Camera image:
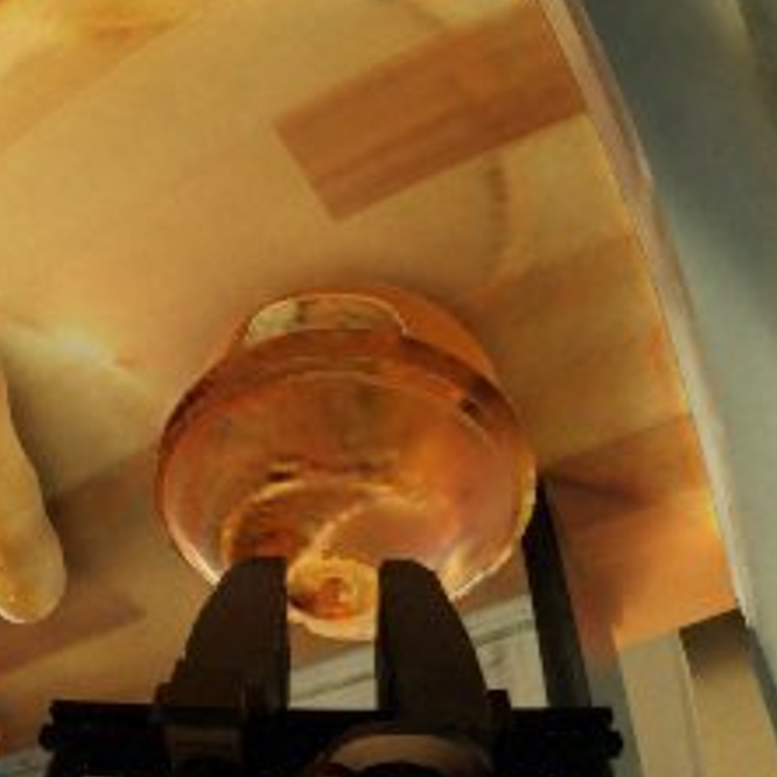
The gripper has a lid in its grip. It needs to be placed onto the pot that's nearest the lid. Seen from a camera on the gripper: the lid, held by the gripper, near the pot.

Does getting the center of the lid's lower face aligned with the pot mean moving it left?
no
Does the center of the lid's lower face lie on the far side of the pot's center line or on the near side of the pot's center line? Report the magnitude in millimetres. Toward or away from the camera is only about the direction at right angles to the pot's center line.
near side, 0.7 mm
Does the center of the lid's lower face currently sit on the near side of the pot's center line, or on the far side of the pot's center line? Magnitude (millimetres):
near side, 0.7 mm
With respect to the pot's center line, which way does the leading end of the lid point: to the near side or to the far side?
near side
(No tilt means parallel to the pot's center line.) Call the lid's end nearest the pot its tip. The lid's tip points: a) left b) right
a
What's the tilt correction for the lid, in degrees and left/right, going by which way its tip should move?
2° right
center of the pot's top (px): (344, 499)
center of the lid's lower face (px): (337, 510)
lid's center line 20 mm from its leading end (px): (336, 577)
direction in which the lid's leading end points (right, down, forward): [0.01, -0.75, 0.66]
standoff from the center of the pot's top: 4.9 mm
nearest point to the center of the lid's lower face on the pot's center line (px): (343, 513)
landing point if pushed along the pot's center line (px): (338, 497)
